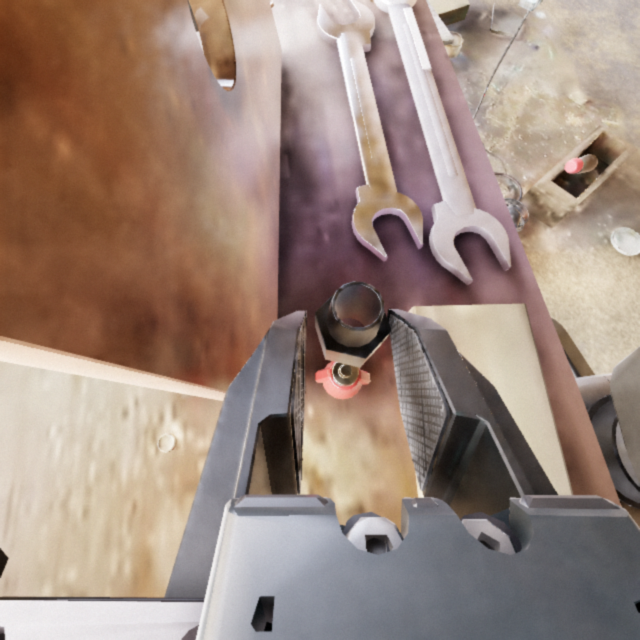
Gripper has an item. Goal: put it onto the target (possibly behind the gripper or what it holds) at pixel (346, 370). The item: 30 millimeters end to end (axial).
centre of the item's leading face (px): (348, 334)
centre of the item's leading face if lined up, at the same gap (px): (349, 363)
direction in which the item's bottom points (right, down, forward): [0.00, 0.32, 0.95]
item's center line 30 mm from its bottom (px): (357, 305)

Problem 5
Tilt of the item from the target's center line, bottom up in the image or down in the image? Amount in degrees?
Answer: up, 0.1°

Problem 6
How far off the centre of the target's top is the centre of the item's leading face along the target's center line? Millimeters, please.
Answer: Hard to tell from nearly end-on: about 3 to 17 mm. A look from the side would help.
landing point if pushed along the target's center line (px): (345, 344)

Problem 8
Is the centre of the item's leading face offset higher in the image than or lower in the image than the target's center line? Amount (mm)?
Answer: higher, 10.4 mm

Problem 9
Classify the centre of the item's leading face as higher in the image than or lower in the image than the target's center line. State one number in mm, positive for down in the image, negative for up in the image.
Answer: -10.4
